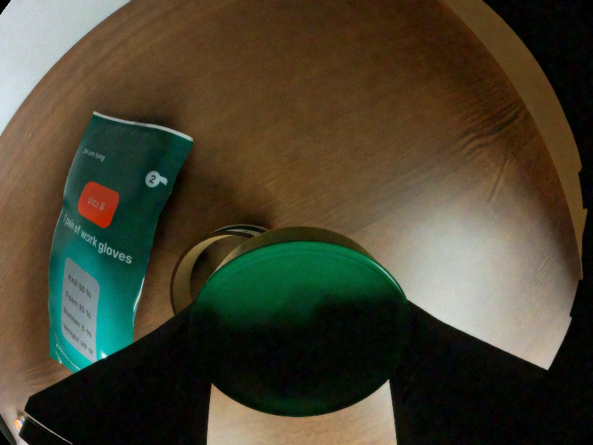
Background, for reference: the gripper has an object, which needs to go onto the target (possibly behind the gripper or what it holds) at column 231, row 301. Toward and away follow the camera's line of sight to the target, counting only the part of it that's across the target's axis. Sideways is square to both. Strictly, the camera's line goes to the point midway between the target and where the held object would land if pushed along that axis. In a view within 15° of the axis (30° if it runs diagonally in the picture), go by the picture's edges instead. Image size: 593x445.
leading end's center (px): [299, 317]
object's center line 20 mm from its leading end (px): [301, 353]
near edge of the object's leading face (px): [342, 234]
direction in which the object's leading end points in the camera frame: [-0.02, -0.18, 0.98]
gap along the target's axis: 14 mm
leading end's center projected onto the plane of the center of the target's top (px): [298, 305]

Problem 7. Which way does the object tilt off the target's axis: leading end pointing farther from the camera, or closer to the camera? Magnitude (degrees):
closer, 11.5°

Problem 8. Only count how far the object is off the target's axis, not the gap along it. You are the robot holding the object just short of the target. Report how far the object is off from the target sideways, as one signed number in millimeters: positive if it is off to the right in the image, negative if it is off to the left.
+26 mm

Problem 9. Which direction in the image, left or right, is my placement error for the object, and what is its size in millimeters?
Right, 26 mm

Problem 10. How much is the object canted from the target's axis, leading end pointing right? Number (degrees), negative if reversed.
-5.9

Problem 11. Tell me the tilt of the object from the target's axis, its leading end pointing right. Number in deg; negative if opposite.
-5.9
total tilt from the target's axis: 12.9°
